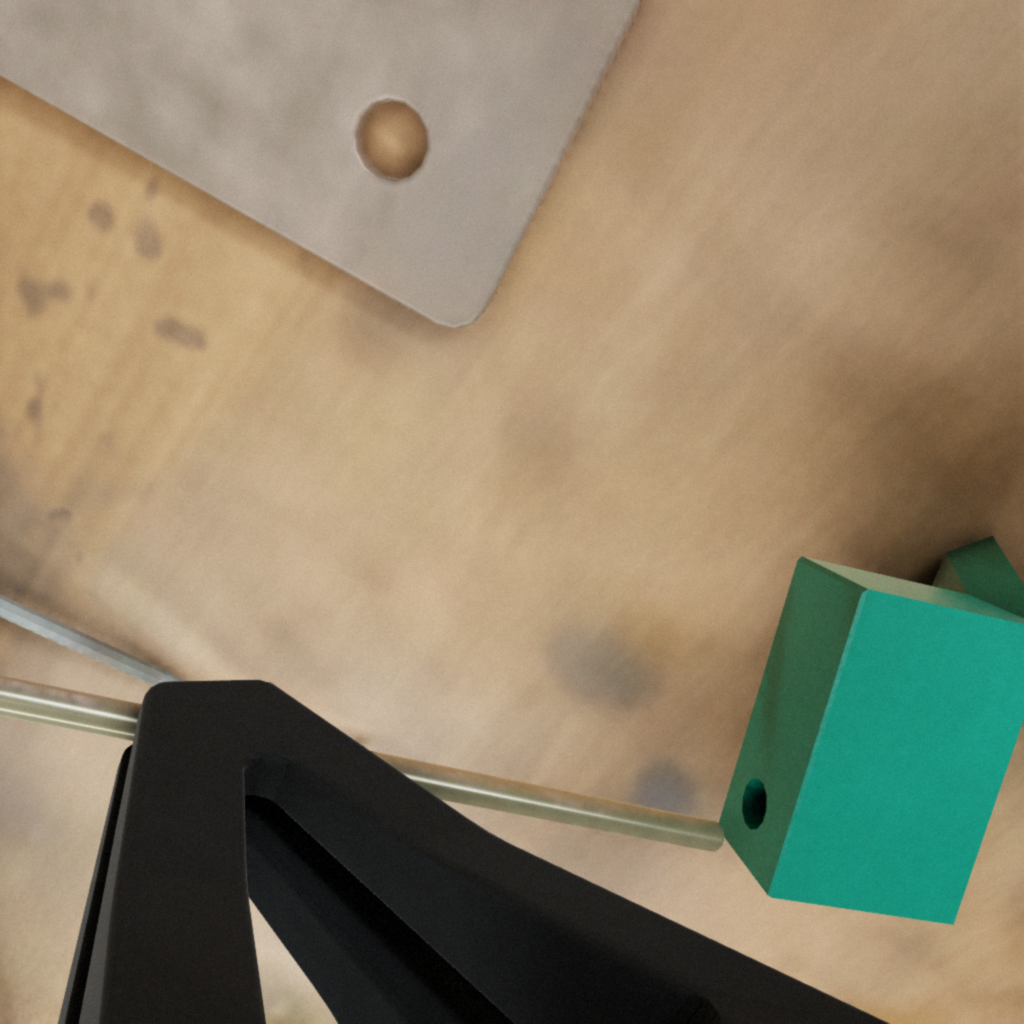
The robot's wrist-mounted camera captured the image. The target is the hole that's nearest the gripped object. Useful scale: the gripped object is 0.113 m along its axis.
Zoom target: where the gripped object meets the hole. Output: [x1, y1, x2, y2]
[510, 630, 870, 990]
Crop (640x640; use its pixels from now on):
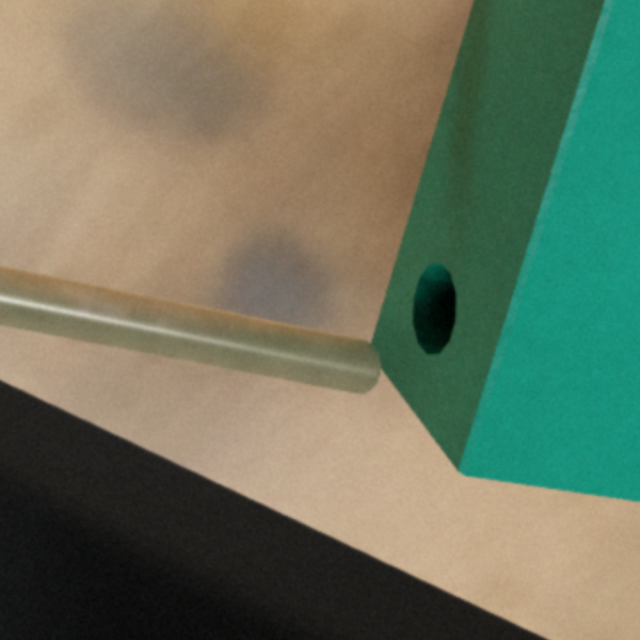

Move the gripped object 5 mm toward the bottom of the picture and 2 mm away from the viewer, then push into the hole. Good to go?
Not yet. That move goes the wrong way. Tilt the gripped object's tail end 10° away from the viewer, pivoting on its leading end. Move the gripped object 5 mm toward the top of the picture and 2 mm away from the viewer. Then push it straight in.

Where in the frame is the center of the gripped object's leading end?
x=367, y=368

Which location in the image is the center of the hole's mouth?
x=434, y=308

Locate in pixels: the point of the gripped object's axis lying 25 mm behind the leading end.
x=82, y=311

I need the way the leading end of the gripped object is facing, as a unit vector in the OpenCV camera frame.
[0.89, 0.28, 0.35]

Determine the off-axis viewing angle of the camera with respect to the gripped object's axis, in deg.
54°

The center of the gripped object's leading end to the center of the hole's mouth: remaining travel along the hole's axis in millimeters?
6 mm

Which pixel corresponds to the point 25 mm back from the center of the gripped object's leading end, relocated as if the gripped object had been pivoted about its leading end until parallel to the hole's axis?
x=59, y=318
